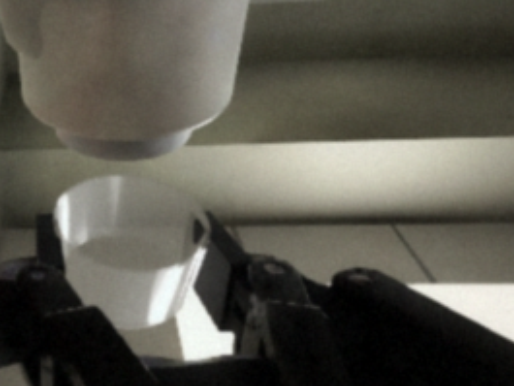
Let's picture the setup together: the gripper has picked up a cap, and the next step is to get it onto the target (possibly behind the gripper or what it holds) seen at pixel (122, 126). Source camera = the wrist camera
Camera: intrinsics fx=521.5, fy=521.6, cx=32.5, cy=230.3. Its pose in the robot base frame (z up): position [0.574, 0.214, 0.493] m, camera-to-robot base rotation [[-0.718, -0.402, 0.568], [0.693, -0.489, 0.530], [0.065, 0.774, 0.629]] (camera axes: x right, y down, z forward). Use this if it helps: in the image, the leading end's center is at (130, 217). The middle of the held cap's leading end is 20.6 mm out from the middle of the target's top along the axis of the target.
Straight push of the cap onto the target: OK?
No. Tilt the cap's back end 4 degrees to the right, pivoting on its leading end. Move the cap 0.004 m to the left and 0.018 m away from the viewer. Then guide it straight on.
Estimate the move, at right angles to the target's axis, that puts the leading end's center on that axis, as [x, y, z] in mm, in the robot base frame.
[13.3, 12.6, 0.0]
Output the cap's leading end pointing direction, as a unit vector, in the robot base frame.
[-0.06, 0.02, -1.00]
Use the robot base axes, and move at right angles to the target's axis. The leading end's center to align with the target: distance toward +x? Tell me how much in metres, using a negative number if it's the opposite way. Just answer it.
0.013
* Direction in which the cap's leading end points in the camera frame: [0.00, -0.76, -0.65]
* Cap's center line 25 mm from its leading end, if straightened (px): (126, 278)
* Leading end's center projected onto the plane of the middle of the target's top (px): (134, 157)
